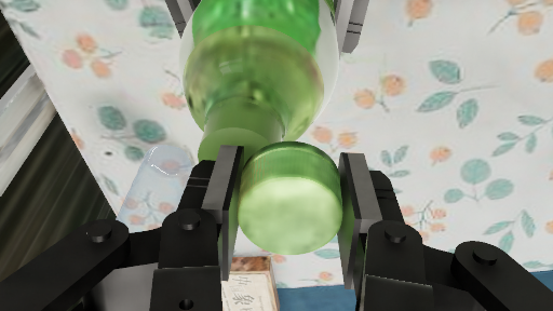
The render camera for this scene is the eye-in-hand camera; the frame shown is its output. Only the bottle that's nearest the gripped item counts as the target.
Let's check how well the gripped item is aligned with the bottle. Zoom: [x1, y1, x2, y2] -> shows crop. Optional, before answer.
[130, 20, 420, 310]
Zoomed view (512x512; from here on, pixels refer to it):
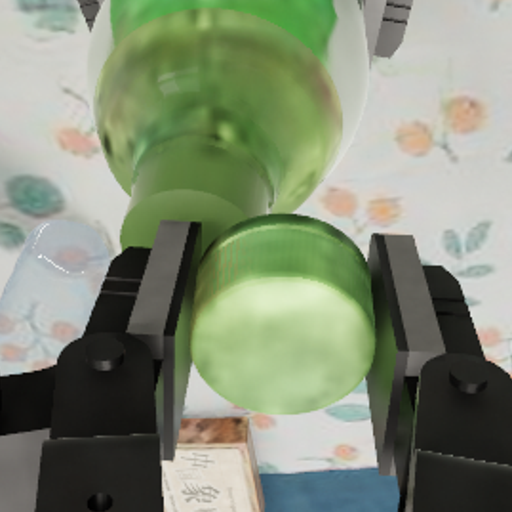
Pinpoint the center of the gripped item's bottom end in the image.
x=283, y=286
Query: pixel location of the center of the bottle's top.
x=190, y=247
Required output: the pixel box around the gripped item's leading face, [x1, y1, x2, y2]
[196, 212, 371, 352]
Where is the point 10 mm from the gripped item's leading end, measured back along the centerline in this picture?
x=282, y=323
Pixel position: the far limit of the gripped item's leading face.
x=270, y=351
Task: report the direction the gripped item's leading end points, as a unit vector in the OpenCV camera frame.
[0.03, -0.56, 0.83]
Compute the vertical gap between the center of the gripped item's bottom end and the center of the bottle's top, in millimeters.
5
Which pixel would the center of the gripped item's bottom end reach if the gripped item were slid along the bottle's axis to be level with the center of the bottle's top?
x=285, y=268
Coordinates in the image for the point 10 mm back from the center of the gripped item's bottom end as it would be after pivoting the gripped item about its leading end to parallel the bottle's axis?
x=279, y=327
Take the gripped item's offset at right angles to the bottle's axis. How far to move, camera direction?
1 mm toward the camera.
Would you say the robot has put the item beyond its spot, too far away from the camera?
Yes
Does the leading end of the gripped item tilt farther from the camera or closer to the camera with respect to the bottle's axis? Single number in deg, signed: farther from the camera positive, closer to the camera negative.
6
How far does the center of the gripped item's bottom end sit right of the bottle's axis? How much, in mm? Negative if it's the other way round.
17
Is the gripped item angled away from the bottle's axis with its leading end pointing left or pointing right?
left
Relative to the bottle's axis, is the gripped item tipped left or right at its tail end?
right
